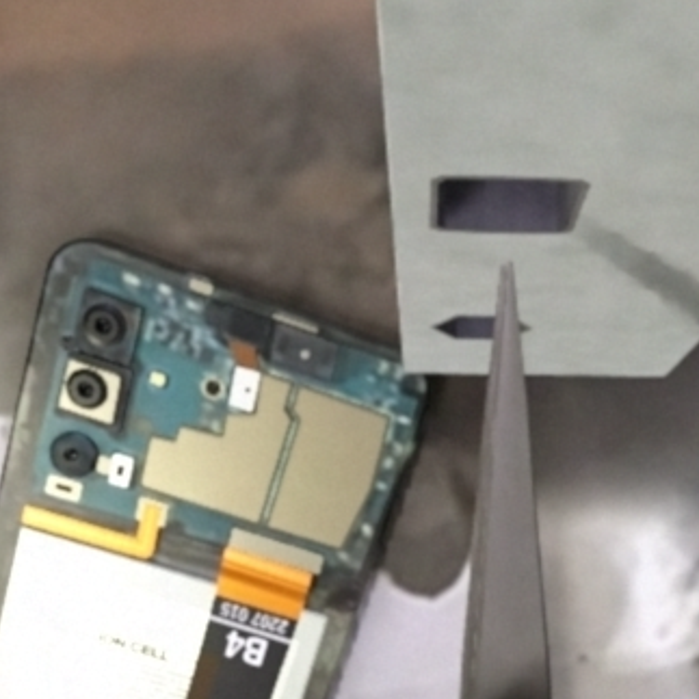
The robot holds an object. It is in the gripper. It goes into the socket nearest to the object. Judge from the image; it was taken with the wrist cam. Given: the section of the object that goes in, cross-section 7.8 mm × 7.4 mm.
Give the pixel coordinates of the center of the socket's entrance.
(505, 207)
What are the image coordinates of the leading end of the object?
(506, 263)
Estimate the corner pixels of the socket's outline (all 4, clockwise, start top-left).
(438, 177), (583, 181), (565, 232), (436, 229)
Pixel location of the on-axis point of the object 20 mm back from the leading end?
(505, 477)
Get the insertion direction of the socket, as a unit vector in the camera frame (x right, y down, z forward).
[0.00, -1.00, 0.06]
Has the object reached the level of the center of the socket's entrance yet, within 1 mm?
no
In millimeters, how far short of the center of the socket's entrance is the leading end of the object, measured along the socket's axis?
7.2 mm
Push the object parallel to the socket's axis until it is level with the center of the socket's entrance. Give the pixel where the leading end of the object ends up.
(506, 187)
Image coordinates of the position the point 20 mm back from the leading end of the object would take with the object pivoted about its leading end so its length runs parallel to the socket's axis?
(507, 476)
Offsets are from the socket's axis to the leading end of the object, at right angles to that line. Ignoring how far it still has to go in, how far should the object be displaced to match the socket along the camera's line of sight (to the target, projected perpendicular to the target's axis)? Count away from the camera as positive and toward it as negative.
+4.7 mm
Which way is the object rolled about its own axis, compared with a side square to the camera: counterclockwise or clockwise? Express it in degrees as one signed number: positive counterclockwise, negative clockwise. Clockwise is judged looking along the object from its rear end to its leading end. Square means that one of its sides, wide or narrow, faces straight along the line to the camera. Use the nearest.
-13
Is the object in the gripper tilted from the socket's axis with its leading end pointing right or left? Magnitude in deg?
0°
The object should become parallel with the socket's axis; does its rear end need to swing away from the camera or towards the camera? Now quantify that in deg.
13° towards
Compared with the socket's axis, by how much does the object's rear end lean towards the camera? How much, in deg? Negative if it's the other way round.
-13
